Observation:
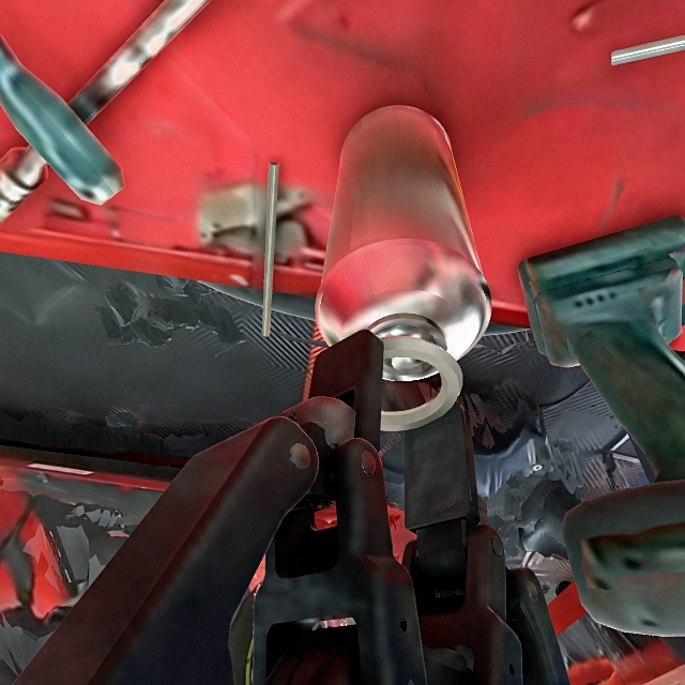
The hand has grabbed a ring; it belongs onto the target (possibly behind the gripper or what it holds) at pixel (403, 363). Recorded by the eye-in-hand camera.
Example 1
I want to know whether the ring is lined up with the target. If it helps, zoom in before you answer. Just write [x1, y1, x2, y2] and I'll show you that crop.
[330, 290, 500, 460]
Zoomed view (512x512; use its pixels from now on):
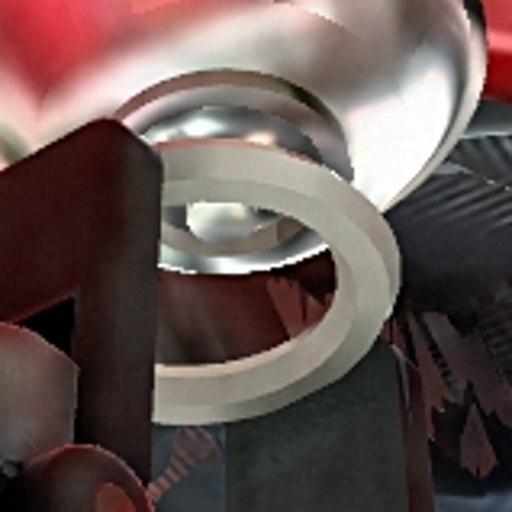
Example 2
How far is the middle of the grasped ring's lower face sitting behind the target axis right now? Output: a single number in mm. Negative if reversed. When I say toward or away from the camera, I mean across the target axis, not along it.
-5.6
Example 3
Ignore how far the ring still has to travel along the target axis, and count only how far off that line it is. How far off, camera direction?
5.6 mm too close to the camera.
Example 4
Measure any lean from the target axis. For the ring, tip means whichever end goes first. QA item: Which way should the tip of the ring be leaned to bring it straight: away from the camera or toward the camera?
The tip should be leaned 2° away from the camera.
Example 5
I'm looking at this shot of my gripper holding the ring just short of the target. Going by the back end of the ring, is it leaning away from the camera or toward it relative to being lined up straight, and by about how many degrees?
Away from the camera, 2°
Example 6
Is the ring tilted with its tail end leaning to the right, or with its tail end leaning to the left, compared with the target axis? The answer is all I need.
right
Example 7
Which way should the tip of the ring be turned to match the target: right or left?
Right
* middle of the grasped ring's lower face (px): (195, 271)
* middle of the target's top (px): (223, 219)
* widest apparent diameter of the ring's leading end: 383 px
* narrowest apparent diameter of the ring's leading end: 256 px
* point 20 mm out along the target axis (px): (228, 356)
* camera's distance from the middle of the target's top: 17.2 cm
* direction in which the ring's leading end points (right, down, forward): [0.00, -0.69, 0.72]
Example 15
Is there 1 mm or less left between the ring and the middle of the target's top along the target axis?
no
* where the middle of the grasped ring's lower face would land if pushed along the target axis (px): (193, 184)
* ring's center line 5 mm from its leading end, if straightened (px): (196, 307)
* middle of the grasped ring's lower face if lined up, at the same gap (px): (226, 306)
